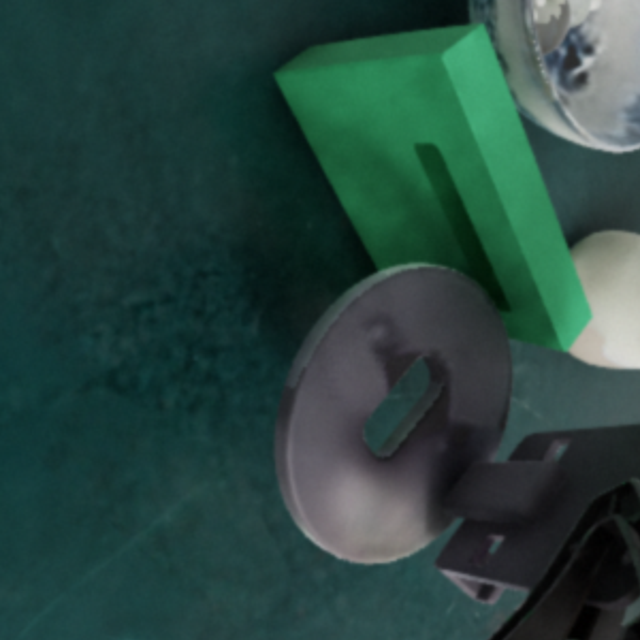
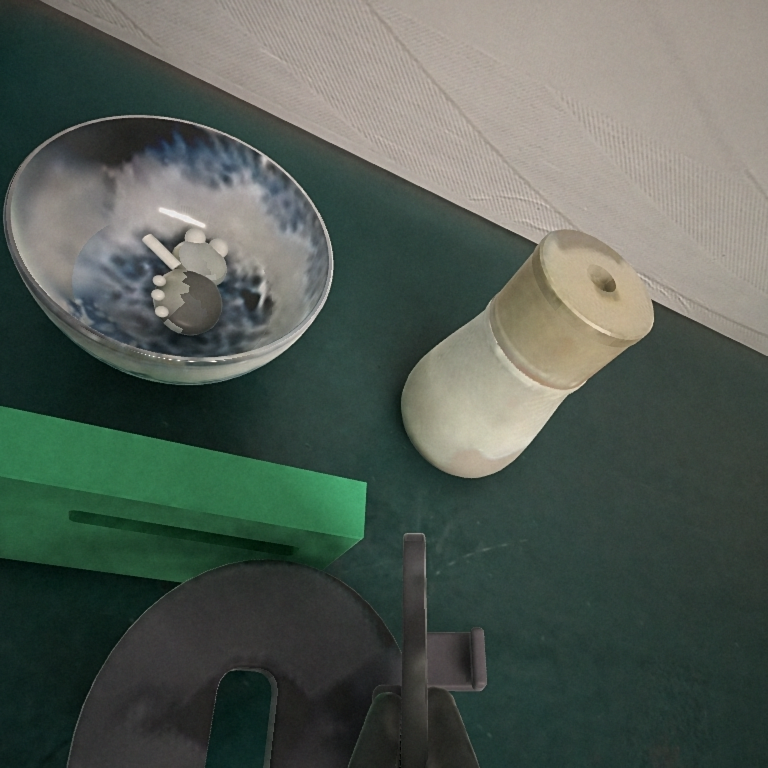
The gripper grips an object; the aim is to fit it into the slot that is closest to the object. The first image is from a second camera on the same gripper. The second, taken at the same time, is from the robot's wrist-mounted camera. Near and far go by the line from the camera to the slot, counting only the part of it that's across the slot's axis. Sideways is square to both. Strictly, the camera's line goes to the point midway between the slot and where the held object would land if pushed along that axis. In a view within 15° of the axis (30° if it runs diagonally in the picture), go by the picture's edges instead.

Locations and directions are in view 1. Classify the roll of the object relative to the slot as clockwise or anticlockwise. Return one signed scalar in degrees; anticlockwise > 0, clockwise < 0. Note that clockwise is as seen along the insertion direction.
-1

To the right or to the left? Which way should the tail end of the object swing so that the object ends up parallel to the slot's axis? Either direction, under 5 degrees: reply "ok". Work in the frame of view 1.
ok

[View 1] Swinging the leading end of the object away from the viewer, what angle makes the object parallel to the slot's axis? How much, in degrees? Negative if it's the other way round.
1

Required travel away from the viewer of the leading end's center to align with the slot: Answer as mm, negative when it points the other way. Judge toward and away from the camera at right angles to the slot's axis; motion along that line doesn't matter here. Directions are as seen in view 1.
-17

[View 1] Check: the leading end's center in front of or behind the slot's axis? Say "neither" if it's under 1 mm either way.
behind
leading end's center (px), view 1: (494, 312)
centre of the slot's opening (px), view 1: (465, 233)
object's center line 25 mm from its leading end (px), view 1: (446, 370)
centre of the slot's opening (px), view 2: (189, 534)
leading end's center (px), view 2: (284, 562)
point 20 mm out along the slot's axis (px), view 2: (172, 609)
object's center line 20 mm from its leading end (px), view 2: (276, 636)
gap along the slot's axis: 4 mm
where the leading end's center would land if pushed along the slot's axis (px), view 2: (286, 548)
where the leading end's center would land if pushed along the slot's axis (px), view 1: (501, 304)

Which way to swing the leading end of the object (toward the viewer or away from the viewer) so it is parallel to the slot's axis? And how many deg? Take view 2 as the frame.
0 degrees
